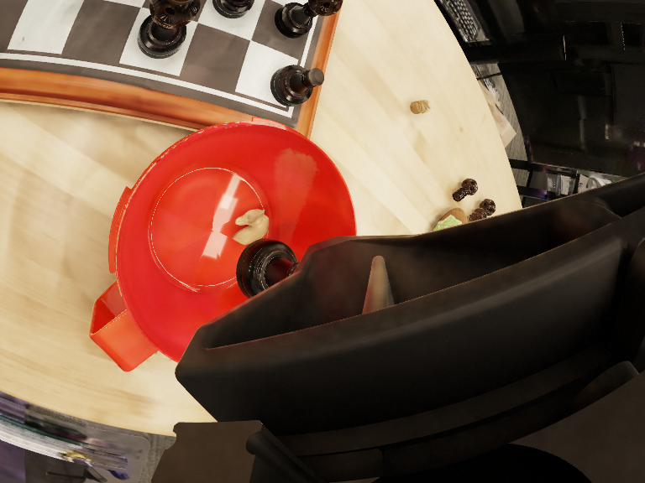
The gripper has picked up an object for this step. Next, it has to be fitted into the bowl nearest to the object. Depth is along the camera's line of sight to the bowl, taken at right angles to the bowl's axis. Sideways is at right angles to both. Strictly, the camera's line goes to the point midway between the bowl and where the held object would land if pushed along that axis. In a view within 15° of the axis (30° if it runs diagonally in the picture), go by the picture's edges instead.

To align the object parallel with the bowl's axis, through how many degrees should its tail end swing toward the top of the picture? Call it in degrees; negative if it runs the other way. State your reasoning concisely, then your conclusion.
Leading end at [264, 270]
10 mm back along its center line: [276, 273]
If it were straight, that would be at [274, 277]
The difference has a component of 4.9 px toward the top of the picture
At about 2.22 px/mm, that's 4.9 / 2.22 = 2.2 mm
Its tail end leans asin(2.2 / 10) = 13° that way, so its leading end points toward the bottom of the picture
=> -13
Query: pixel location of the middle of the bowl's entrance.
[256, 261]
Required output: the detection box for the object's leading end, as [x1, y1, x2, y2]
[235, 238, 290, 302]
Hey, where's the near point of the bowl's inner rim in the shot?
[147, 178]
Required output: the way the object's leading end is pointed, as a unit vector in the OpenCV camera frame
[-0.69, -0.04, 0.72]
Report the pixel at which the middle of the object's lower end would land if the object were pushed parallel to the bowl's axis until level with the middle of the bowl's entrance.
[254, 263]
